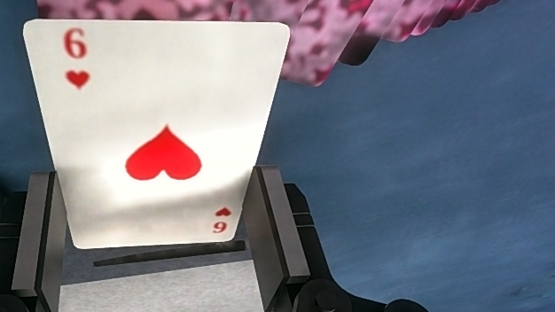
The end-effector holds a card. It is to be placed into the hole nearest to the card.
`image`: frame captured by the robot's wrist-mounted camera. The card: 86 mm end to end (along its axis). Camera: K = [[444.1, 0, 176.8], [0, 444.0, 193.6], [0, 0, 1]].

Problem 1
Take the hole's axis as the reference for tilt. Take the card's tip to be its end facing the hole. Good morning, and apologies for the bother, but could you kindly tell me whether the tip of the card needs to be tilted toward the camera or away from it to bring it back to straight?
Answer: Toward

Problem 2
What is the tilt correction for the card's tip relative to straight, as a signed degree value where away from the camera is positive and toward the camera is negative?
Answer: -5°

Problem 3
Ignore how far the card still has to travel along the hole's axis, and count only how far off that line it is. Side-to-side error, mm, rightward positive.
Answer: -4.3 mm

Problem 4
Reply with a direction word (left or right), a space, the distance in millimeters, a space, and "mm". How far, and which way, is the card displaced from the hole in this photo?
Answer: left 4.3 mm

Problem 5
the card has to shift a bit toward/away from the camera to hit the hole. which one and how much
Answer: away, 6.1 mm

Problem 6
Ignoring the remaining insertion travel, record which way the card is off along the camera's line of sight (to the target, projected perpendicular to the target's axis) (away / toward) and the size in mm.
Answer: Toward, 6.1 mm

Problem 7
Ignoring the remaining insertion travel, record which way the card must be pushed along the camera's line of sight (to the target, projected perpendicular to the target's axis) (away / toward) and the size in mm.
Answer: Away, 6.1 mm

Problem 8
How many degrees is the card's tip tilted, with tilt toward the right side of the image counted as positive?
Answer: -8°
